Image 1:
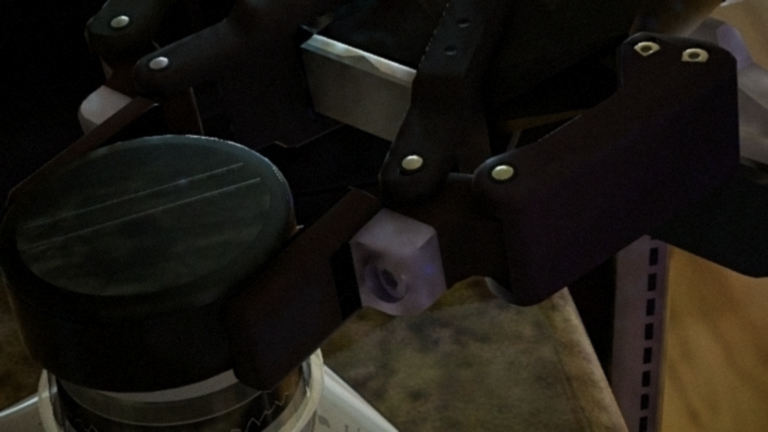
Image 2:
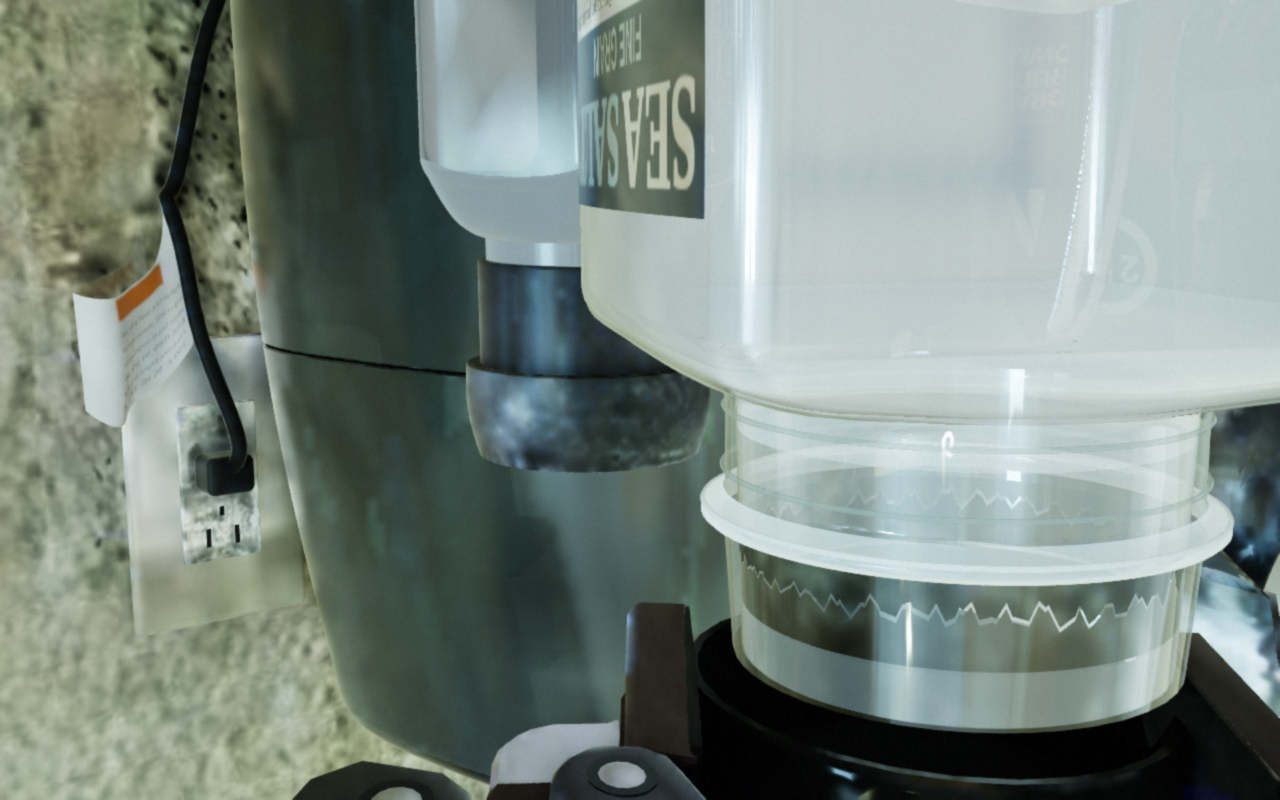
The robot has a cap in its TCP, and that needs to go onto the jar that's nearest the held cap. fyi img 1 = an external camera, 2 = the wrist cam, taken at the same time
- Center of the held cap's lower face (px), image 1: [162, 297]
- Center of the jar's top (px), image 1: [171, 317]
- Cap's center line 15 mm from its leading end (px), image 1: [147, 234]
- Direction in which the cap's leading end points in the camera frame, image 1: [0.10, 0.80, 0.59]
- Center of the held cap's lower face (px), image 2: [928, 677]
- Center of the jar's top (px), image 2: [951, 647]
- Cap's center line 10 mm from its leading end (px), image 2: [920, 761]
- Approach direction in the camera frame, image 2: [0.00, -0.99, -0.16]
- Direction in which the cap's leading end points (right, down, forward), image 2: [0.06, -0.98, -0.17]
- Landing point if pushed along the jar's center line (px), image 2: [929, 648]
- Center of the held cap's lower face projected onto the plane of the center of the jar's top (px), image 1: [164, 310]
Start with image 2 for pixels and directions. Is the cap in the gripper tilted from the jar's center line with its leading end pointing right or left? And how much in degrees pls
Right, 4°
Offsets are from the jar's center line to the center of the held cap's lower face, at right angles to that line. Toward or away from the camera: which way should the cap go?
Away from the camera
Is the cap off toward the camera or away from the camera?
toward the camera
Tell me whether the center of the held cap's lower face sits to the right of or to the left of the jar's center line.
Left
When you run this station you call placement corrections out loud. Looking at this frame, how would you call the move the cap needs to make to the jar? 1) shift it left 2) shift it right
2
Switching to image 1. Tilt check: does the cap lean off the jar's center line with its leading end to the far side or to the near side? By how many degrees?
Near side, 3°
